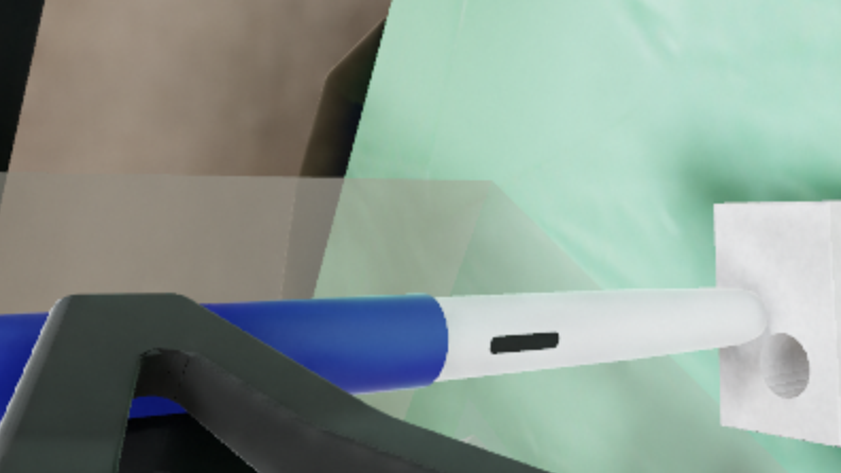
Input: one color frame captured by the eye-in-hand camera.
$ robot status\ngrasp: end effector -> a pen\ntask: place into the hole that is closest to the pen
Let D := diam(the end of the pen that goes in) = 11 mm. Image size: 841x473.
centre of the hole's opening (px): [784, 365]
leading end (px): [752, 314]
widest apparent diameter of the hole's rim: 67 px
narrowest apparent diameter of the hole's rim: 49 px
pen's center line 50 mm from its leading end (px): [571, 328]
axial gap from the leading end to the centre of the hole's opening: 1.4 mm
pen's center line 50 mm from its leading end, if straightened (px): [564, 337]
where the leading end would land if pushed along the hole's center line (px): [757, 314]

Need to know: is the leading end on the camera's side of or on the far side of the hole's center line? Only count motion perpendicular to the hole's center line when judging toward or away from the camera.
far side

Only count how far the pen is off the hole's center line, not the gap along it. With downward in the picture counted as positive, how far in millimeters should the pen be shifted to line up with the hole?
+10.3 mm

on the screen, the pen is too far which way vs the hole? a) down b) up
b

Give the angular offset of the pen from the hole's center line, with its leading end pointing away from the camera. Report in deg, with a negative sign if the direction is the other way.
2

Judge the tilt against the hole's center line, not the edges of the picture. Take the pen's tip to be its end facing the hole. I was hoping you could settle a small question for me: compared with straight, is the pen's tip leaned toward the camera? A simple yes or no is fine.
No

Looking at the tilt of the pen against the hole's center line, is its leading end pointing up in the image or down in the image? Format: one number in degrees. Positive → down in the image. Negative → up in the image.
1

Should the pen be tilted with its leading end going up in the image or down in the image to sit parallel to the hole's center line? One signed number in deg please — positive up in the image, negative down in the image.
1
